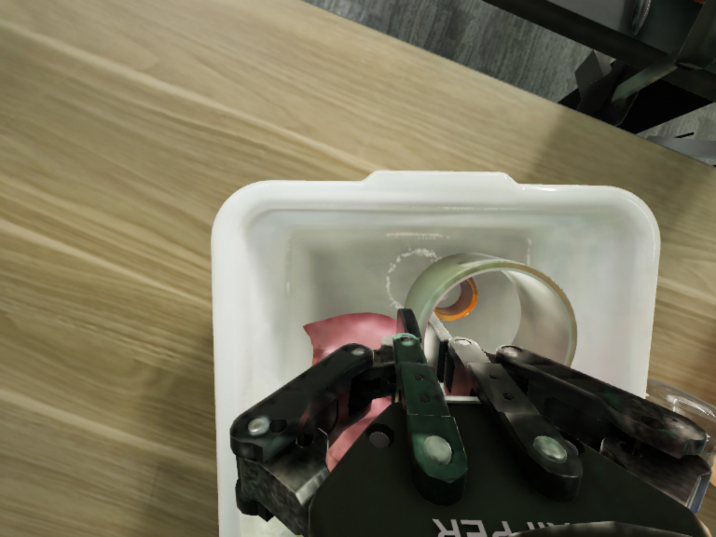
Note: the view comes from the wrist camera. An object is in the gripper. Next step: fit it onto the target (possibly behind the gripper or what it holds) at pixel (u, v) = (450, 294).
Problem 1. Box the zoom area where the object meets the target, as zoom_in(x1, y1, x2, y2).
zoom_in(350, 220, 550, 420)
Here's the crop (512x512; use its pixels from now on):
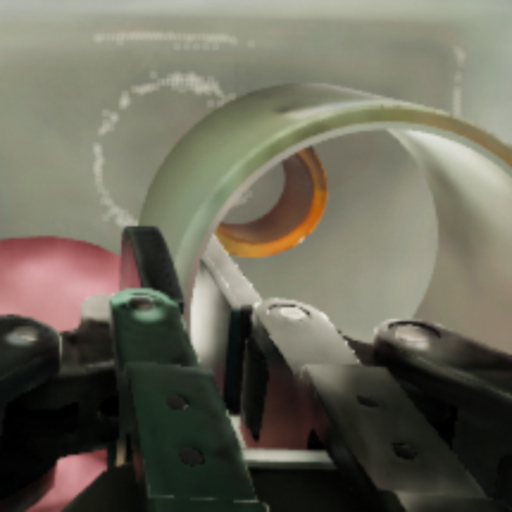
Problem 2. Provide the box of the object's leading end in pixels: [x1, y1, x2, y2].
[136, 83, 456, 398]
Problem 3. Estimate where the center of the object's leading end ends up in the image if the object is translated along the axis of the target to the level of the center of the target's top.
[242, 208]
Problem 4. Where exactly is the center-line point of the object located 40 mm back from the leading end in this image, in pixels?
[362, 305]
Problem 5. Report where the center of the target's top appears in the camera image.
[256, 191]
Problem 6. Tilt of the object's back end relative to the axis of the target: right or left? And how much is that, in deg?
0 deg
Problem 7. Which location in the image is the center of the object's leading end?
[295, 246]
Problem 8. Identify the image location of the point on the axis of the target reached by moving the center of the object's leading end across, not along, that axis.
[314, 225]
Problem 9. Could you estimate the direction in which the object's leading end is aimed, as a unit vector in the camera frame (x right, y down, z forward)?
[0.01, -0.15, 0.99]
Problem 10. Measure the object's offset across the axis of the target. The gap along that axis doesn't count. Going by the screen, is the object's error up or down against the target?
The error is down on the screen.
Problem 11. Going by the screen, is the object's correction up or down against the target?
The correction is up on the screen.
